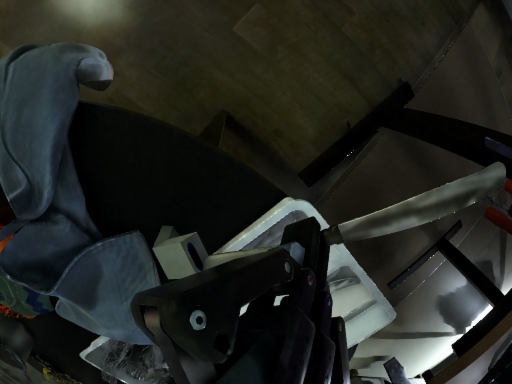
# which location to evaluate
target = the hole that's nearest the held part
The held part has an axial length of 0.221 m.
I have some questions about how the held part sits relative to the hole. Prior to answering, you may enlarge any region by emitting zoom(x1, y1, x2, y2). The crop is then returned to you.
zoom(160, 220, 260, 320)
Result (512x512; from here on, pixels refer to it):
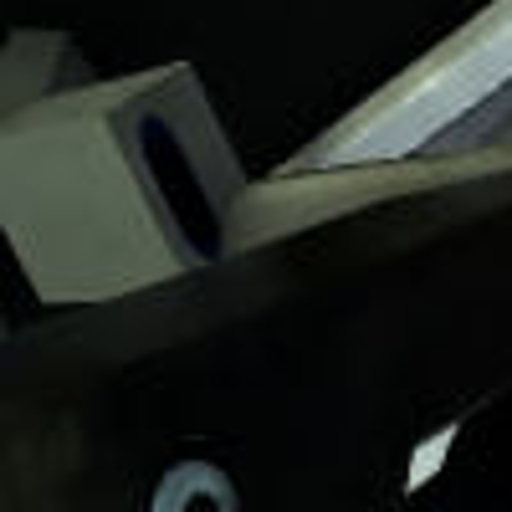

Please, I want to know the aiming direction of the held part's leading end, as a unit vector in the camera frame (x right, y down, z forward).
[-0.77, 0.34, 0.54]

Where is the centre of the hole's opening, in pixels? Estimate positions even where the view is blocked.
(181,188)

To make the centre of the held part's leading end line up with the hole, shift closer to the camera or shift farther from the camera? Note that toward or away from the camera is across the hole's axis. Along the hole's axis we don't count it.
Closer

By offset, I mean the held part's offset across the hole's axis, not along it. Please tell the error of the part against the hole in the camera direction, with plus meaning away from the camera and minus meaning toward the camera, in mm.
+5.6 mm

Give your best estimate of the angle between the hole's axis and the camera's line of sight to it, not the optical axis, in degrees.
37

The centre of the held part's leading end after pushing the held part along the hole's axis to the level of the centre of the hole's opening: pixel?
(216,250)

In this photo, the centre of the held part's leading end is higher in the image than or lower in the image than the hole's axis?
Lower

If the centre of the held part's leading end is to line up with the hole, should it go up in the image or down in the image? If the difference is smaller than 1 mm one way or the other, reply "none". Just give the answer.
Up

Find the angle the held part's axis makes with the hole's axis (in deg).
5
